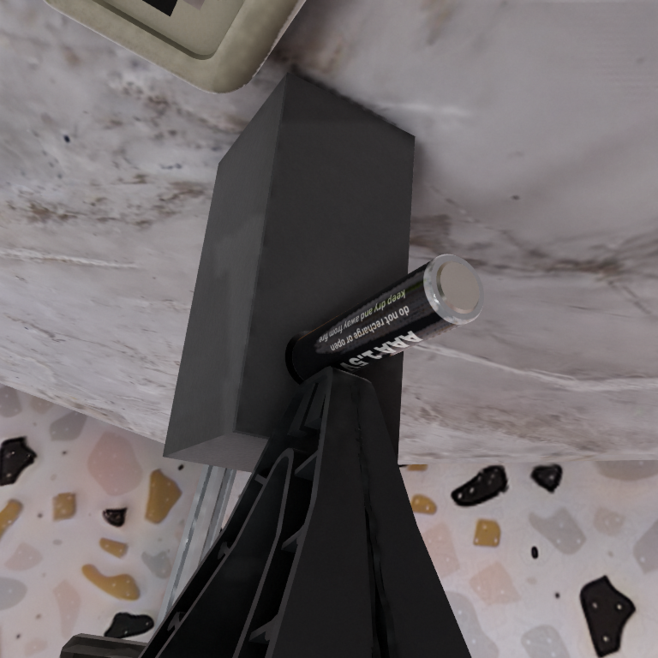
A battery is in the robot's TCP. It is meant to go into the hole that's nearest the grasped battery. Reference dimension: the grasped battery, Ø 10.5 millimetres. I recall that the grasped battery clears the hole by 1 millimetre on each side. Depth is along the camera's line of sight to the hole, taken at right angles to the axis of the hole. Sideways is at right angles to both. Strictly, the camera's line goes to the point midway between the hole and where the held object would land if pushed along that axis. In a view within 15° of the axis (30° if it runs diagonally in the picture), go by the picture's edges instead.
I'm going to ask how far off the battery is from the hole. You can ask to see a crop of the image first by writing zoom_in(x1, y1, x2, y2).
zoom_in(220, 250, 450, 480)
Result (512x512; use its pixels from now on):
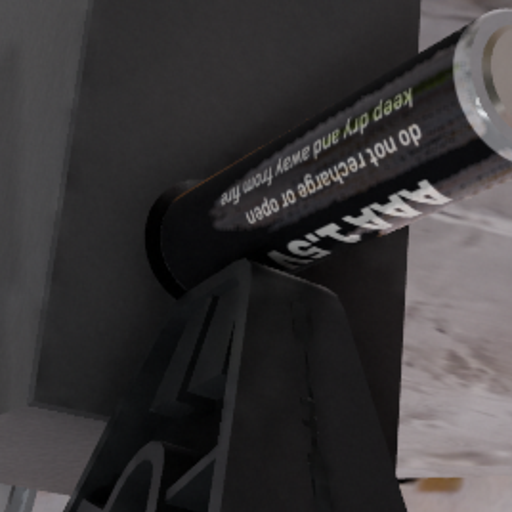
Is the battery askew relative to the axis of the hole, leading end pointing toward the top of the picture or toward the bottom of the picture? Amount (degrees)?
Down, 1°
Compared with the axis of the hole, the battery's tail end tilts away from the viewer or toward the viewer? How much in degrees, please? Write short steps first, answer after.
If it were straight, the battery would be seen about 33° from end-on
It's seen about 32° from end-on
Its tail end leans 33 - 32 = 1° toward the viewer, so its leading end points away from the viewer
So: Toward, 1°
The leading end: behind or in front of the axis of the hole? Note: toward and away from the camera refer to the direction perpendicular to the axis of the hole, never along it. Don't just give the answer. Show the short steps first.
Leading end at (202, 249), hole at (205, 245)
Gap along the axis ≈ 1.8 mm
Pushed straight in, it lands at (193, 253)
Its miss has a component of 14.8 px toward the viewer
Scale that way ≈ 9.24 px/mm
Offset = 14.8 / 9.24 = 1.6 mm
So: In front
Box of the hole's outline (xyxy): [144, 179, 262, 311]
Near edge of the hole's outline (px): (151, 270)
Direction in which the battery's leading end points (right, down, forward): [-0.50, 0.29, 0.82]
